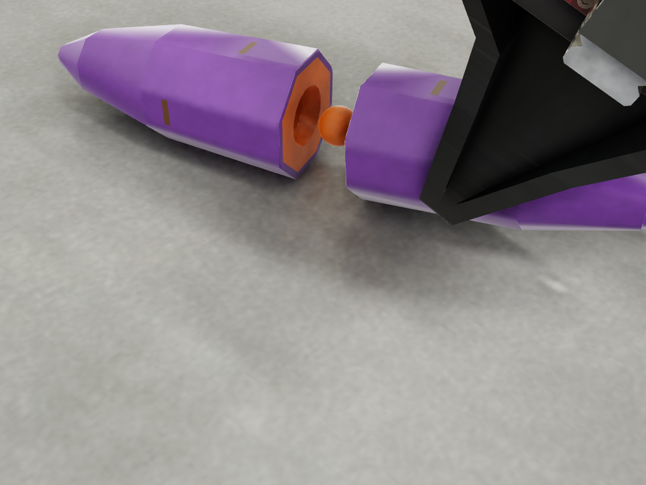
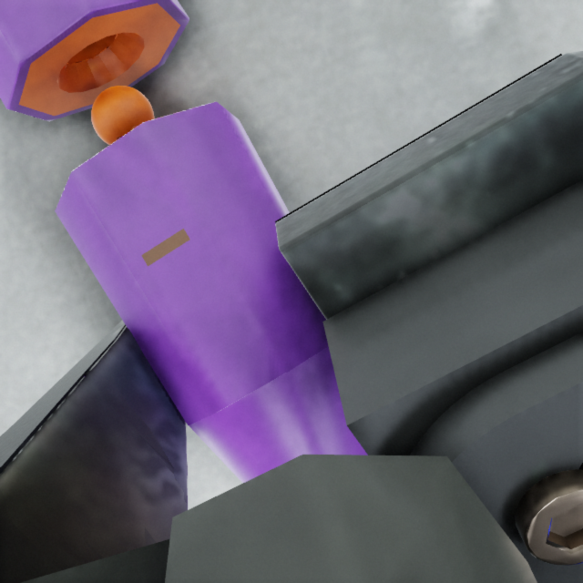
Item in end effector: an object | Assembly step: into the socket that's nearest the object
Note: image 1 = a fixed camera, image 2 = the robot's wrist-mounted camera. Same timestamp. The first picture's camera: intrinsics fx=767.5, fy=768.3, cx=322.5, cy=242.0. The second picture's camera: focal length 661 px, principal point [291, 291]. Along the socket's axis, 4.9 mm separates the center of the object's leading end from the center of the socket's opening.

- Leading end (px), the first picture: [320, 122]
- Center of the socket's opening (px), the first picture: [307, 115]
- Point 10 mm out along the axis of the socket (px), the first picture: [340, 124]
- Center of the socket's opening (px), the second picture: [101, 63]
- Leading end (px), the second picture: [108, 91]
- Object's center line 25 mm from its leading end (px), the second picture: [177, 210]
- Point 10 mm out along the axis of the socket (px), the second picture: [131, 110]
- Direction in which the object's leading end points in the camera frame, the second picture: [-0.50, -0.86, 0.05]
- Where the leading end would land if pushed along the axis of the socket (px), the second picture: [93, 68]
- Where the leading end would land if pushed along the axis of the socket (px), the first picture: [304, 118]
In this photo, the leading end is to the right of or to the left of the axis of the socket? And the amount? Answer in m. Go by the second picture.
0.002 m left
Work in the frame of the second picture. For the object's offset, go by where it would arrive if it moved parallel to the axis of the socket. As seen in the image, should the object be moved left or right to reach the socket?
Right
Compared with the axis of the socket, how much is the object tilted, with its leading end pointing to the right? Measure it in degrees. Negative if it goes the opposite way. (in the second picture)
2
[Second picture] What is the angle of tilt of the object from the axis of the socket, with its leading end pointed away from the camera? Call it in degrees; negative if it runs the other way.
4
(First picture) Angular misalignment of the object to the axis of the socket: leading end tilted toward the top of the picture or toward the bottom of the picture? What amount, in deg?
3 deg down
